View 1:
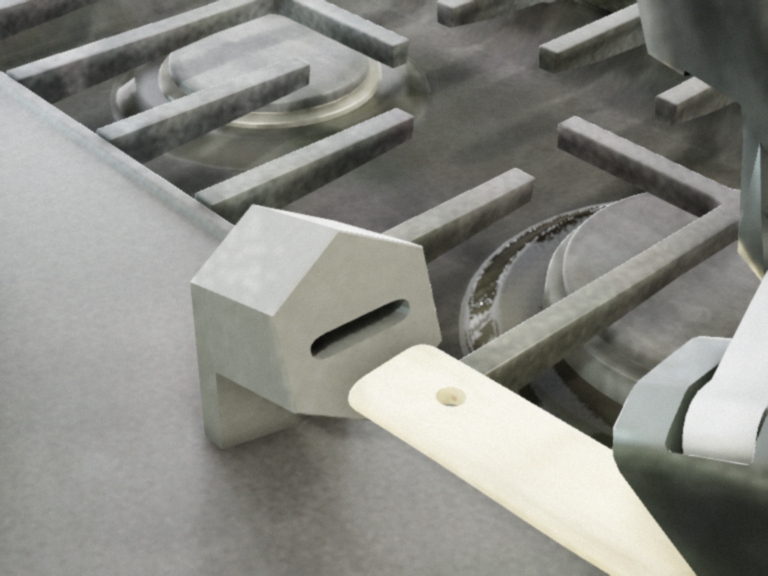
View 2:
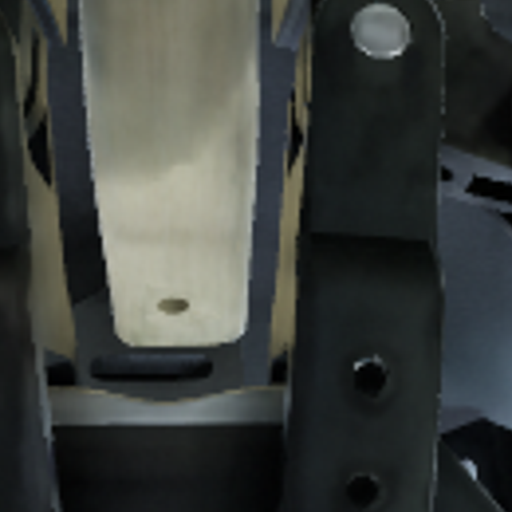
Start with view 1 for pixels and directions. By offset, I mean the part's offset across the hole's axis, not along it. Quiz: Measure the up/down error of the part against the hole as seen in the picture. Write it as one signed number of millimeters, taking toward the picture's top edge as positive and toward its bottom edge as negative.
-6.7 mm

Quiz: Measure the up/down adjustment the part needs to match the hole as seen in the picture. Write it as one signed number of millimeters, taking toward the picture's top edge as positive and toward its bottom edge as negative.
+6.7 mm

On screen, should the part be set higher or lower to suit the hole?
higher

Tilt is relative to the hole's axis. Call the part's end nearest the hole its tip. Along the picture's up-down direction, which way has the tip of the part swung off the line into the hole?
Upward

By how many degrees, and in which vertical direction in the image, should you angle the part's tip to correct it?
6.8° down

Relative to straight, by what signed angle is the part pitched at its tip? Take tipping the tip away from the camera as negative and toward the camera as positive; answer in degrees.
+19.8°
